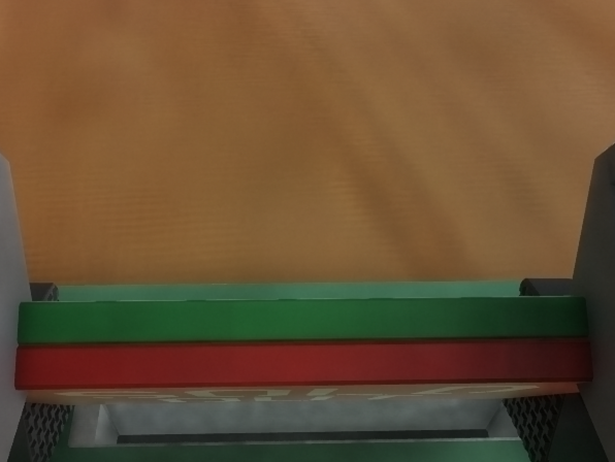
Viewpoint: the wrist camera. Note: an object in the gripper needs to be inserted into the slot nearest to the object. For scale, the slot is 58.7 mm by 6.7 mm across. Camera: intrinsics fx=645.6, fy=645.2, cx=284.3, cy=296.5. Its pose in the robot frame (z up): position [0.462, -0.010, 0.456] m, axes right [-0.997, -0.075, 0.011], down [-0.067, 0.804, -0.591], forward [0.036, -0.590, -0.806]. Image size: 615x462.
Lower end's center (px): x=288, y=378
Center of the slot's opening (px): x=307, y=418
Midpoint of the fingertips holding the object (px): x=289, y=355
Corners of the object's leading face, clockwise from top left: x=67, y=358, x=504, y=353, x=507, y=398, x=65, y=405
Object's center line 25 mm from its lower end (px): x=296, y=362
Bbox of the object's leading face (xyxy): [65, 353, 507, 405]
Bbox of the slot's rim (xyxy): [94, 393, 519, 444]
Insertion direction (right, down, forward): [-0.01, 0.59, 0.81]
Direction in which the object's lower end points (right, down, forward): [-0.02, 0.19, 0.98]
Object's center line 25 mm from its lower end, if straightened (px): x=291, y=257
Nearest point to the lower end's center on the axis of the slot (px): x=309, y=390
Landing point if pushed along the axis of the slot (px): x=287, y=407
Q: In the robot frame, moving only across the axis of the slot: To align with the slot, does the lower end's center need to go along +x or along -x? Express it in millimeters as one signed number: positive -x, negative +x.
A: 3.0
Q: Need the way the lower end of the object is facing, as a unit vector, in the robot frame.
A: [0.05, -0.43, -0.90]
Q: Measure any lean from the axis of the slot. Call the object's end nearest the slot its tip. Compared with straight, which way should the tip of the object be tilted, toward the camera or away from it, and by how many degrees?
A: Toward the camera, 25°
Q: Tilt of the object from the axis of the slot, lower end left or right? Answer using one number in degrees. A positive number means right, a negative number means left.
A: -2
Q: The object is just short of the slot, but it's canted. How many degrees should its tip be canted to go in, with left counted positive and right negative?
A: -2°
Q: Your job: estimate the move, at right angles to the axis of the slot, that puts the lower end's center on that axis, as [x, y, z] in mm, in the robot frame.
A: [-3.0, 1.5, 0.0]
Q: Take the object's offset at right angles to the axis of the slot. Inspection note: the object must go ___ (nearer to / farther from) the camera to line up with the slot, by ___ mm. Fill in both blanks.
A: Nearer to, 1.5 mm
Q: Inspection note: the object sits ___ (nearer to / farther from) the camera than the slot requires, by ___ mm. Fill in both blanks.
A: Farther from, 1.5 mm
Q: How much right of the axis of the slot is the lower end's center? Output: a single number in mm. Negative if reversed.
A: -3.0
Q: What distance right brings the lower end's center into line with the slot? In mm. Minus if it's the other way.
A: 3.0
